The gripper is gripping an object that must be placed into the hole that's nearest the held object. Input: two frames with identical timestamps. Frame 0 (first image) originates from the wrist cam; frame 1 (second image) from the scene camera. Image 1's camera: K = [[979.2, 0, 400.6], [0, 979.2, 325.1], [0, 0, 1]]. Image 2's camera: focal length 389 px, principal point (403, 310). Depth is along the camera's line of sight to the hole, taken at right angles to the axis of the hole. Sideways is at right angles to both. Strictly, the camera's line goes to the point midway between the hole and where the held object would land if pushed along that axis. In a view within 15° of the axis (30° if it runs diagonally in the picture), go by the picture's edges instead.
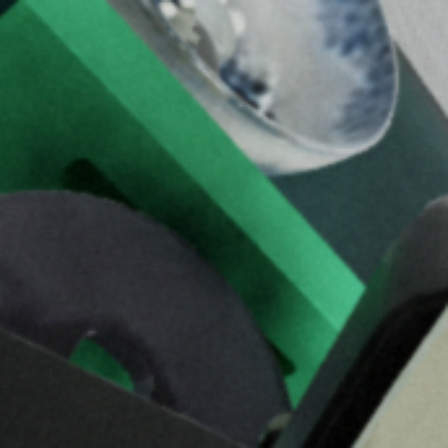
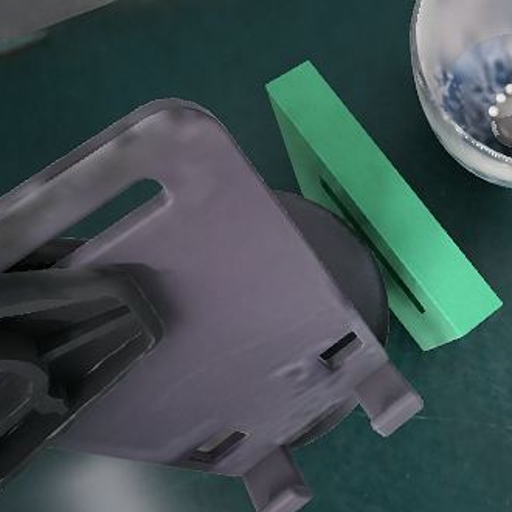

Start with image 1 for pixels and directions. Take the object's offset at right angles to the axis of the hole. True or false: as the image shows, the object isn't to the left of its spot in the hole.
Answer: True
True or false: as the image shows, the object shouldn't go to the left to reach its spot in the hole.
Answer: False
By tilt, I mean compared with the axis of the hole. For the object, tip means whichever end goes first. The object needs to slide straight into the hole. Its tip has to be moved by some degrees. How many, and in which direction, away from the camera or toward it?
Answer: 3.7 degrees, away from the camera.
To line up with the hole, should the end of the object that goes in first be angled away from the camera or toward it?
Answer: away
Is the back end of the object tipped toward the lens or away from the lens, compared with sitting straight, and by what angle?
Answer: Away from the lens, 3.7°
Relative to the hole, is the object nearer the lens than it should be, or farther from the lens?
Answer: Nearer
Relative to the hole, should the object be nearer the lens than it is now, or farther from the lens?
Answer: Farther
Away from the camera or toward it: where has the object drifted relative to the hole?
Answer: Toward it
